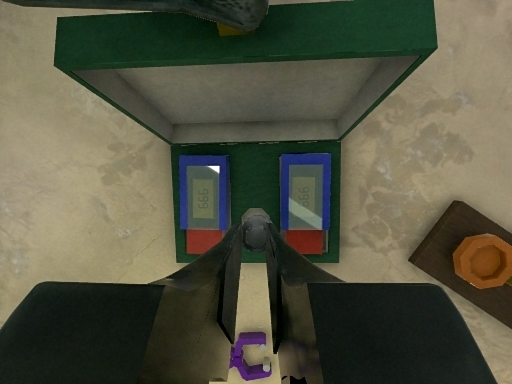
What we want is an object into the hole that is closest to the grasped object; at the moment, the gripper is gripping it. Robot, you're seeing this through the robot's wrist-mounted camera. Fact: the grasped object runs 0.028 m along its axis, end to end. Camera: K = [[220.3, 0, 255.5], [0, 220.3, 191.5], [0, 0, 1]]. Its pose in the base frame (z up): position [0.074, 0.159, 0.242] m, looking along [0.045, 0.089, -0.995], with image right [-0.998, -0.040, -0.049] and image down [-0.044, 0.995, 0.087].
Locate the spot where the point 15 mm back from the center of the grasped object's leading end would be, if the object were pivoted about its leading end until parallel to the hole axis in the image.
(257, 238)
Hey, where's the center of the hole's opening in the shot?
(255, 222)
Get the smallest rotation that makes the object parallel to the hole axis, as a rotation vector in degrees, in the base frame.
[-9, 0, 0]
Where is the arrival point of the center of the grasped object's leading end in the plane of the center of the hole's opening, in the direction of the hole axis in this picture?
(260, 215)
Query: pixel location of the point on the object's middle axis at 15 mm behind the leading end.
(257, 234)
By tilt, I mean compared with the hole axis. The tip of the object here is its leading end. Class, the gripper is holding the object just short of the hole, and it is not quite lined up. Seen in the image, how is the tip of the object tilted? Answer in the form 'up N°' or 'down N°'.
down 9°
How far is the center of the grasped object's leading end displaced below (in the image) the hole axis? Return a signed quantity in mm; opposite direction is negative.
-6.5
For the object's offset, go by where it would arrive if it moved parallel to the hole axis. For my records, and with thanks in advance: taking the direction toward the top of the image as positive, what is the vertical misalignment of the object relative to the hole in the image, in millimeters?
+6.5 mm
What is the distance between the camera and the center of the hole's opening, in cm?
23.0 cm
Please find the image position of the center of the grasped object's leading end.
(257, 232)
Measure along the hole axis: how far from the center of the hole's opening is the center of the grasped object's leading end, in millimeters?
Hard to tell from nearly end-on: probably 56 to 80 mm. A look from the side would settle it.
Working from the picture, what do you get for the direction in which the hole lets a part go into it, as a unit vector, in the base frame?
[0.00, 0.00, -1.00]
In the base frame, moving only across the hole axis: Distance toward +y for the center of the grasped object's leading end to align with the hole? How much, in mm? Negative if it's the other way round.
6.7
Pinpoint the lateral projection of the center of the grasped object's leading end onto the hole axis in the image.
(251, 240)
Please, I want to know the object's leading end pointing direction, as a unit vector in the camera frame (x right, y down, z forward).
[0.03, 0.07, 1.00]
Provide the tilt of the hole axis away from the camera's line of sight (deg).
13
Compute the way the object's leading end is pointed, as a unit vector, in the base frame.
[0.01, 0.15, -0.99]
